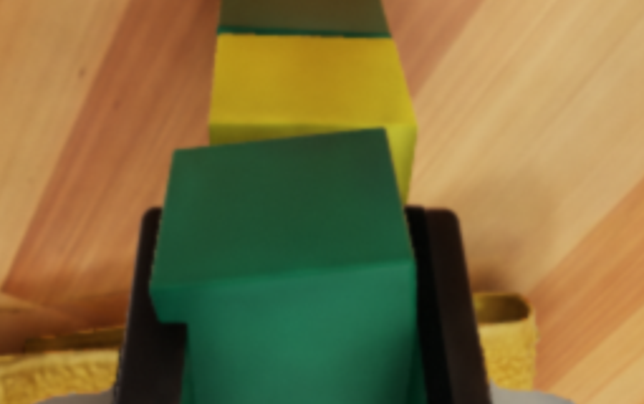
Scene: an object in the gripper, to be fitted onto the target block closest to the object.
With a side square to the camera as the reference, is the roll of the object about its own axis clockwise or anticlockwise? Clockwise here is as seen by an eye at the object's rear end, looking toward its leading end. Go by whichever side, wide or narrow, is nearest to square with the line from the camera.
Anticlockwise

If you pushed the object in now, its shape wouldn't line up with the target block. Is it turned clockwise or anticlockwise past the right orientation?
It's turned anticlockwise past it.

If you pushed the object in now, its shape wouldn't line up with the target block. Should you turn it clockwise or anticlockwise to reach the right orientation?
Turn it clockwise.

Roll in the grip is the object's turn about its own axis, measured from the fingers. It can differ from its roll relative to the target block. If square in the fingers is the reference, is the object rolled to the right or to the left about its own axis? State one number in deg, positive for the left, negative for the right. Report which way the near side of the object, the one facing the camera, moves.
8

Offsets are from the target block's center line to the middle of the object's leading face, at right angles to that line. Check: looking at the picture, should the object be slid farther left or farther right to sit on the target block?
Farther right

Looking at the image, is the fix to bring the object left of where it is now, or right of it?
The fix is to bring it right.

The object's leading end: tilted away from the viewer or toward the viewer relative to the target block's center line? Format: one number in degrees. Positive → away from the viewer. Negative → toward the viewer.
0
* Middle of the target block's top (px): [310, 210]
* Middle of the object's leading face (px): [291, 222]
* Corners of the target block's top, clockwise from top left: [206, 121], [420, 125], [396, 285], [214, 285]
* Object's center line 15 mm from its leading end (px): [293, 289]
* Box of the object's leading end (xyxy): [171, 124, 393, 305]
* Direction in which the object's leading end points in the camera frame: [-0.05, -0.66, 0.75]
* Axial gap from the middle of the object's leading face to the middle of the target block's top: 3 mm
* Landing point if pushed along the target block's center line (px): [290, 211]
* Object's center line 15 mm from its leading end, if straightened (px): [293, 289]
